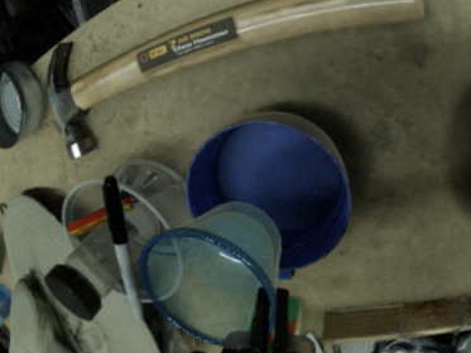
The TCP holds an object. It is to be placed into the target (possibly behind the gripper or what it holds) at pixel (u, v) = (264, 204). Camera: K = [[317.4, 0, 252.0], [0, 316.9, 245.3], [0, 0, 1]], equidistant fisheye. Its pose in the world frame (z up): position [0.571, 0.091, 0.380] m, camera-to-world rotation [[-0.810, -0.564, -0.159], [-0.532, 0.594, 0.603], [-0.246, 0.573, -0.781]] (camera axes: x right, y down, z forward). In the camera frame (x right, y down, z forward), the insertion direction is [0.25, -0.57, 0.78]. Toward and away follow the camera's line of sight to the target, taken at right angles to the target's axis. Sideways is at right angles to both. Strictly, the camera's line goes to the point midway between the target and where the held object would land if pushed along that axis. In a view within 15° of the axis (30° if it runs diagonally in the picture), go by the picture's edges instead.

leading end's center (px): x=243, y=235

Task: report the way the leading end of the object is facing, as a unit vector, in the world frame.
[-0.09, -0.04, -1.00]
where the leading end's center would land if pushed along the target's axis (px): x=245, y=232
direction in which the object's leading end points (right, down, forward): [0.34, -0.55, 0.77]

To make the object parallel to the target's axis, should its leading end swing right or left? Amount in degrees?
left, 5°

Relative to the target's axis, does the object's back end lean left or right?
left

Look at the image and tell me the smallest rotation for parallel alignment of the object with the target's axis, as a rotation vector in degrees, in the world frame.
[2, -5, 0]

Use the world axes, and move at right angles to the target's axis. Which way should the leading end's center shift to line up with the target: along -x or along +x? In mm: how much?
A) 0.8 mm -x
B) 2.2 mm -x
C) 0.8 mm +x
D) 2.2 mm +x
D

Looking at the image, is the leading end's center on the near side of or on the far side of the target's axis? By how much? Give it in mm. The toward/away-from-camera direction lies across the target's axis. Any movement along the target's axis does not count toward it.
far side, 26.1 mm

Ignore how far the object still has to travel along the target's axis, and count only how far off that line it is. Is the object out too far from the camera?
Yes
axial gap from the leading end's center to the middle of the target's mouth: 3.8 mm
